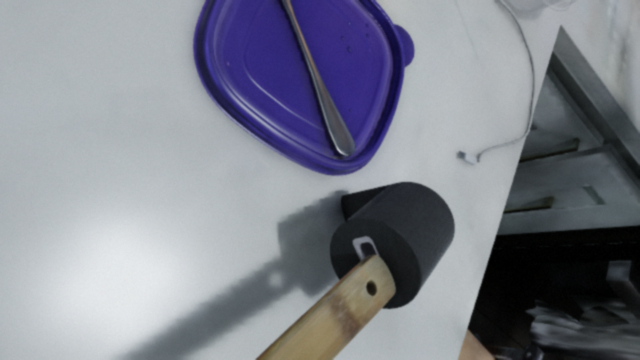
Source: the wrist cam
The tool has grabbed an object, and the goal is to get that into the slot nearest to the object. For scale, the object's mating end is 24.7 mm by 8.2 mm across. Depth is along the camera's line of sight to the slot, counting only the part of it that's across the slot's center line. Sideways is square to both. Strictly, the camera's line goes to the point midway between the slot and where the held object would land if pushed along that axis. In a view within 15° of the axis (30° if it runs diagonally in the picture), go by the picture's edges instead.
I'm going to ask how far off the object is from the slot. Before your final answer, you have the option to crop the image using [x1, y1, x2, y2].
[290, 190, 430, 330]
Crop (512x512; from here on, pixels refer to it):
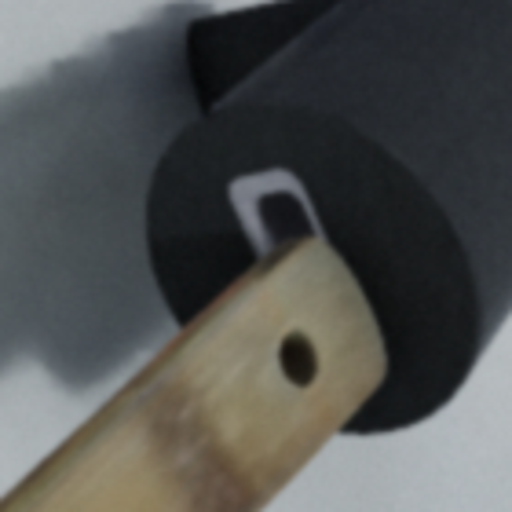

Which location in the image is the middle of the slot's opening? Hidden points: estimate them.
(302, 273)

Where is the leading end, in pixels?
(347, 294)

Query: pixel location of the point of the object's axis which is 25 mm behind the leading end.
(255, 383)

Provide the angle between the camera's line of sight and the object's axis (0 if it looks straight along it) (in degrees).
46

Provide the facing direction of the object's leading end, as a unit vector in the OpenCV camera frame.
[0.62, -0.35, 0.70]

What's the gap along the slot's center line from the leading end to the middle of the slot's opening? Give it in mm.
0.6 mm

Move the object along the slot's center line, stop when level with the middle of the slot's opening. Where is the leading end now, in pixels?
(349, 292)

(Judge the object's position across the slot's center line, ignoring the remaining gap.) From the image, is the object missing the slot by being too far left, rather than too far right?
No

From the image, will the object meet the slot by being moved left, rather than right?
Yes

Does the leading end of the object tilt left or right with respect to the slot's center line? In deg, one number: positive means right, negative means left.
+4

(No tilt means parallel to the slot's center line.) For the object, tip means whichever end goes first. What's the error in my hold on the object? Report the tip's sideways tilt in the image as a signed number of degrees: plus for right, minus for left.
4°

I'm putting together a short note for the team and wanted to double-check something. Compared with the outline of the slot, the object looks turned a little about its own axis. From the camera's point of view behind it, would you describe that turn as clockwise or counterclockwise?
Counterclockwise

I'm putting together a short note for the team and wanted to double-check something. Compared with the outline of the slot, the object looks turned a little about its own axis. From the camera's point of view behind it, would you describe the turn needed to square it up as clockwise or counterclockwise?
Clockwise

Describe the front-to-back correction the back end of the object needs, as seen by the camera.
Leaning toward the camera
